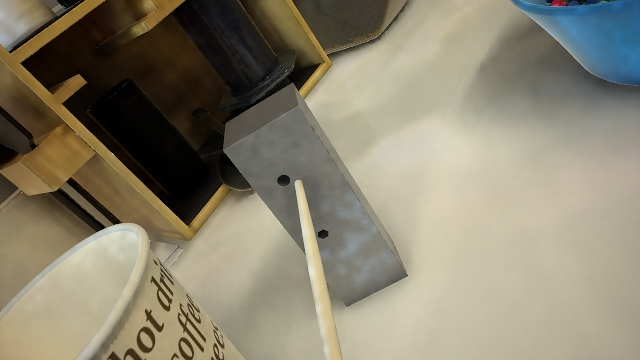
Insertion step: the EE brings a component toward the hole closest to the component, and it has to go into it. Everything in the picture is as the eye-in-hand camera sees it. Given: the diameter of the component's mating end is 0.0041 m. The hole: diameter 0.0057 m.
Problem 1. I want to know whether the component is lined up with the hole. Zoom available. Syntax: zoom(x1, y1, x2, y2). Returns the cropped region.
zoom(240, 130, 340, 230)
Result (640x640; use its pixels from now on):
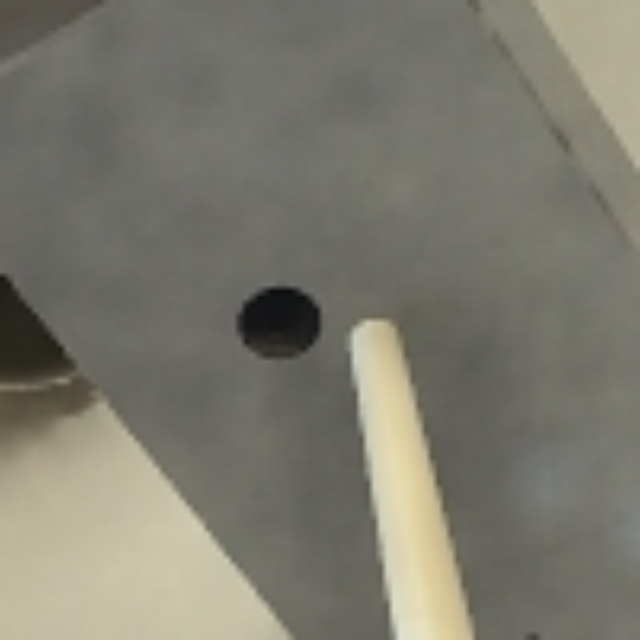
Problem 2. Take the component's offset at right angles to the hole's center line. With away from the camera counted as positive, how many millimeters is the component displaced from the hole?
1.2 mm
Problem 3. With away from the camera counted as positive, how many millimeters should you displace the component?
-1.2 mm
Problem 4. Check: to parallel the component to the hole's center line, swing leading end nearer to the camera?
No
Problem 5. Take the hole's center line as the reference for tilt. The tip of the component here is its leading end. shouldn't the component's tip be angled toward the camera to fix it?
no
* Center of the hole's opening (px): (279, 323)
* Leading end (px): (373, 335)
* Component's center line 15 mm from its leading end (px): (402, 480)
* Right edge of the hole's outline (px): (321, 316)
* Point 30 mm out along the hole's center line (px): (312, 578)
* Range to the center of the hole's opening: 20.5 cm
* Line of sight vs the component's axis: 39.0°
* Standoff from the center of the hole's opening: 1.4 mm
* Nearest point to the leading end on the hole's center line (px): (281, 333)
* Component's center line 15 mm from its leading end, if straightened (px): (394, 455)
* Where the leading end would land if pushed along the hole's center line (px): (371, 324)
